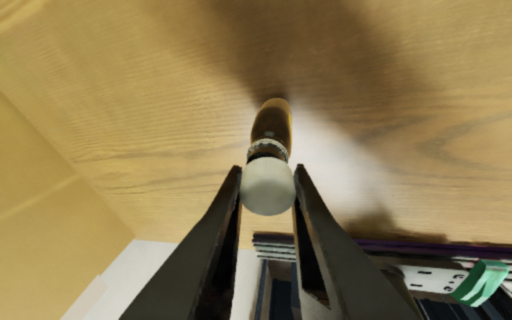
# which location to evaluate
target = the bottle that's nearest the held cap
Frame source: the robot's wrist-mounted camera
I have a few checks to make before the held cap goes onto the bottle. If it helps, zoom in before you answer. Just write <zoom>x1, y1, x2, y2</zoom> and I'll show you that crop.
<zoom>210, 130, 310, 230</zoom>
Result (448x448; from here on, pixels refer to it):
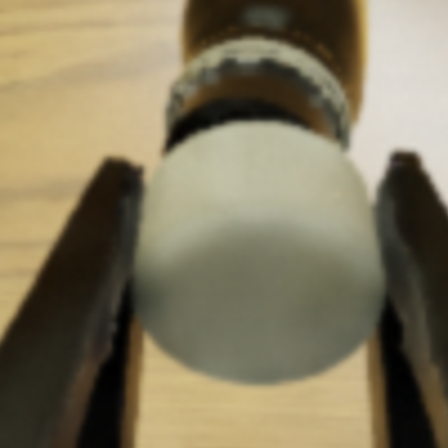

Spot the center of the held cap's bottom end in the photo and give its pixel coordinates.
(255, 216)

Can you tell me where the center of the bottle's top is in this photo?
(243, 174)

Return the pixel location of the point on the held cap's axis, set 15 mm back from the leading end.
(257, 301)

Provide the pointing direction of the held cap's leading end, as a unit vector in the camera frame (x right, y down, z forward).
[0.05, -0.54, 0.84]

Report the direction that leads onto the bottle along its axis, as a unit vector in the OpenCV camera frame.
[0.20, -0.52, 0.83]

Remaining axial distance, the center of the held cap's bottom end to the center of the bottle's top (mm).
8.6 mm

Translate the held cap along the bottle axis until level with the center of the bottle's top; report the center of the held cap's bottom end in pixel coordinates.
(264, 179)
